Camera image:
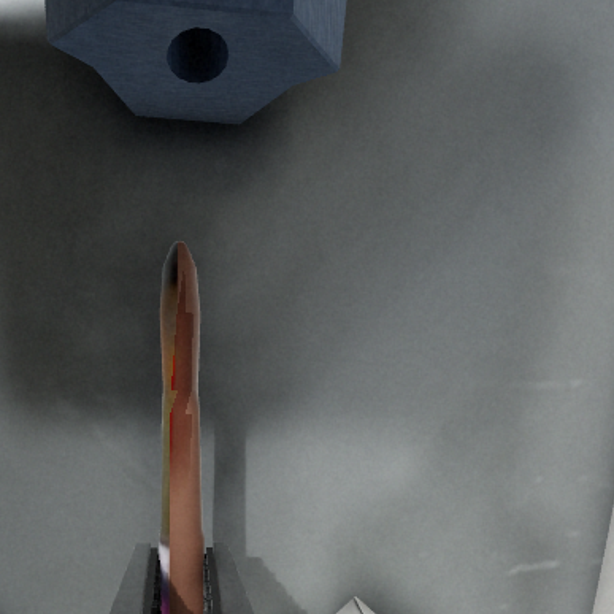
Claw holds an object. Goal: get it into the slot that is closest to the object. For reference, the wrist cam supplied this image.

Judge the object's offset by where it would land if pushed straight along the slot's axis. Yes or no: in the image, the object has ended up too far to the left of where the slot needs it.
Yes
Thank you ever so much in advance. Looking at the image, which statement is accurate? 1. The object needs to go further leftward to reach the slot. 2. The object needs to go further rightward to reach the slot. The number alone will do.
2
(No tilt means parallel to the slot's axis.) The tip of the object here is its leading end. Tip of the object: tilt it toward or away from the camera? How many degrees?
Toward, 3.6°
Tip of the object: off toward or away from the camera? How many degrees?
Away, 3.6°
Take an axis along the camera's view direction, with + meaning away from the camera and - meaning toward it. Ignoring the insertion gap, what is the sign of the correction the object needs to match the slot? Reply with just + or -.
-
